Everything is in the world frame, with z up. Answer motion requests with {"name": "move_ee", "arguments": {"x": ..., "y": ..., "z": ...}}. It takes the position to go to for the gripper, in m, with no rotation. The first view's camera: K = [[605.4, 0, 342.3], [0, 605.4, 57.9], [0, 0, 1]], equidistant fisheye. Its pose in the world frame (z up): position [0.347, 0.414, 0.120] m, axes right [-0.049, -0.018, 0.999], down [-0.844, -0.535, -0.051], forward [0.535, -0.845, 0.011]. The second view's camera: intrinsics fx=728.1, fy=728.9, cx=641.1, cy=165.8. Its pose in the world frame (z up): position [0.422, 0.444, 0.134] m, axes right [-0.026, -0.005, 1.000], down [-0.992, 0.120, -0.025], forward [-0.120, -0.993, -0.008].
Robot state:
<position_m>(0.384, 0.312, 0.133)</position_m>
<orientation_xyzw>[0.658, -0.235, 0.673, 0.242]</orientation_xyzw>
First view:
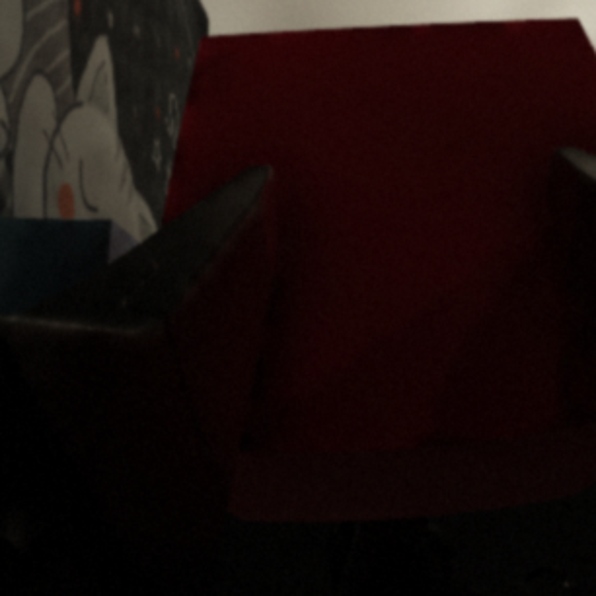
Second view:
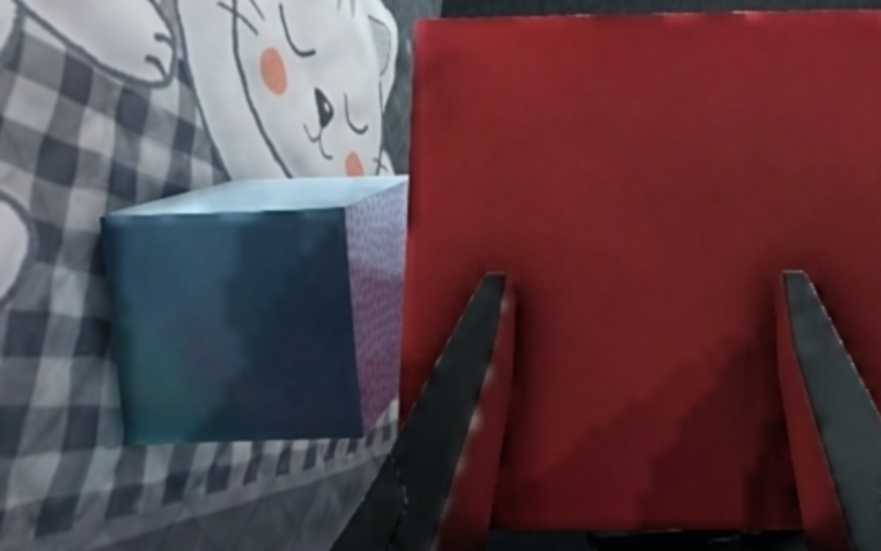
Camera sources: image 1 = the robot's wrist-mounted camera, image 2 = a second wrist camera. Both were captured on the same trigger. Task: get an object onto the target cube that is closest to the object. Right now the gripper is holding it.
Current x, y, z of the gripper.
(0.384, 0.312, 0.133)

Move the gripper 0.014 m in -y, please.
{"name": "move_ee", "arguments": {"x": 0.384, "y": 0.298, "z": 0.133}}
